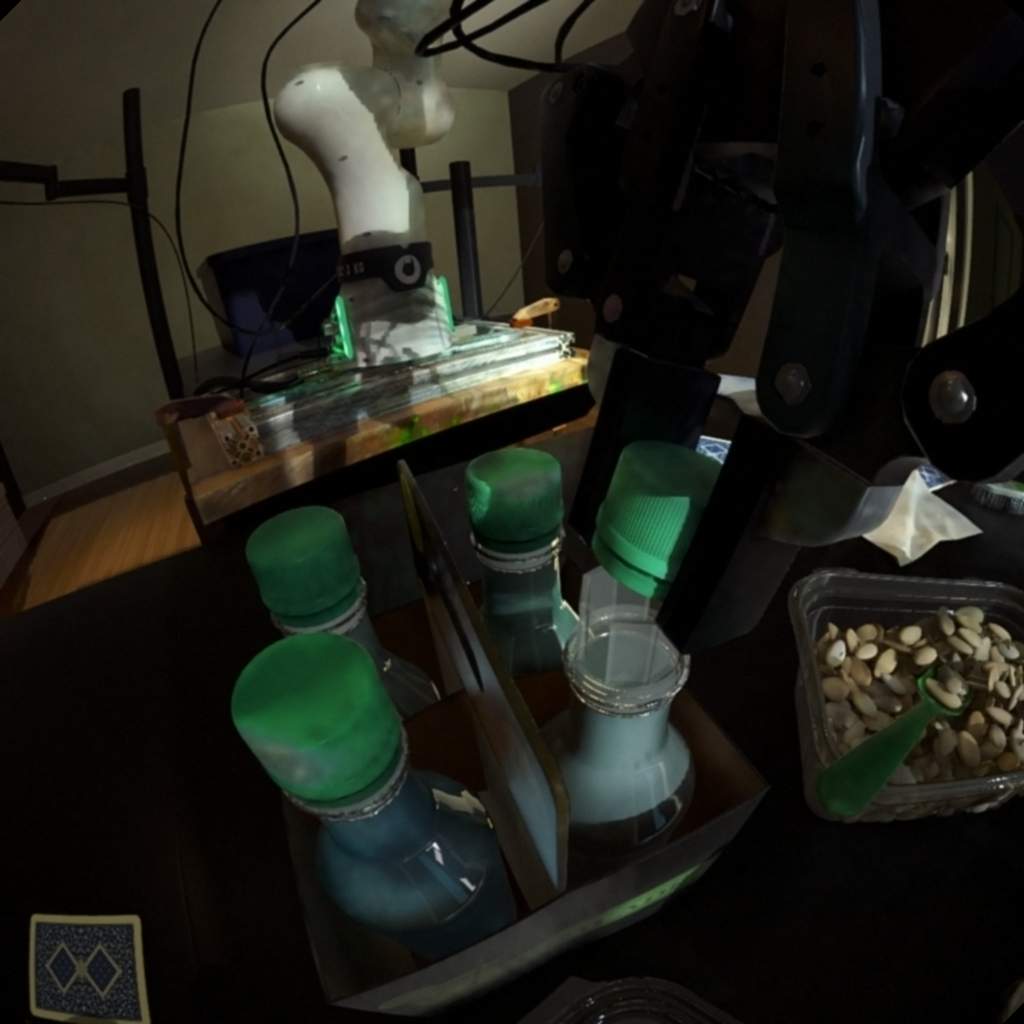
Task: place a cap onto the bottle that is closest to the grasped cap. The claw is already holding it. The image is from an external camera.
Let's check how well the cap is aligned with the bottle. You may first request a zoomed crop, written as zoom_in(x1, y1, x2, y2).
zoom_in(500, 390, 800, 690)
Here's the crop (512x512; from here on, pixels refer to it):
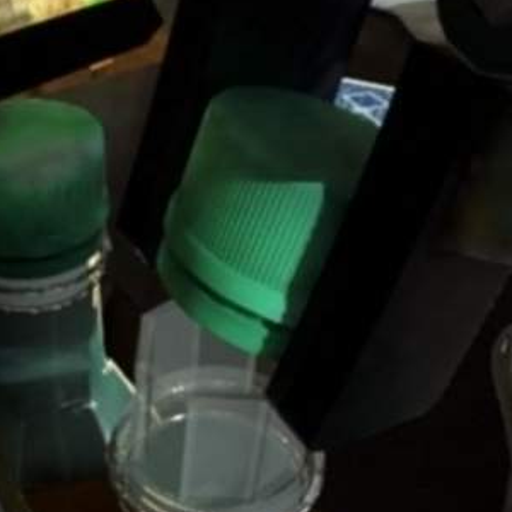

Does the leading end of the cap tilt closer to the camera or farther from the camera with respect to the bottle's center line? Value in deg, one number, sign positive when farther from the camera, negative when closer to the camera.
-6

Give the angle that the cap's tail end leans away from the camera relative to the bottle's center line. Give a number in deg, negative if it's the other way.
6

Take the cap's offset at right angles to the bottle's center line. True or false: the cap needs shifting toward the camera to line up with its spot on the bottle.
True

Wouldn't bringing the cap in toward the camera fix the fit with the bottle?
Yes

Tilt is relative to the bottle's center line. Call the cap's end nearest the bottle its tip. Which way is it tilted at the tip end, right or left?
left

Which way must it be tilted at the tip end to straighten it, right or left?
right
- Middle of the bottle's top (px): [229, 343]
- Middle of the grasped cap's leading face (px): [265, 292]
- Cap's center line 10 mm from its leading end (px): [299, 213]
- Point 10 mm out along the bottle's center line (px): [237, 266]
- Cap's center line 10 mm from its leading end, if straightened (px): [274, 213]
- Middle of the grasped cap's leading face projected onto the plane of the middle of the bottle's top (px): [262, 317]
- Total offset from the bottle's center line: 5.9 mm
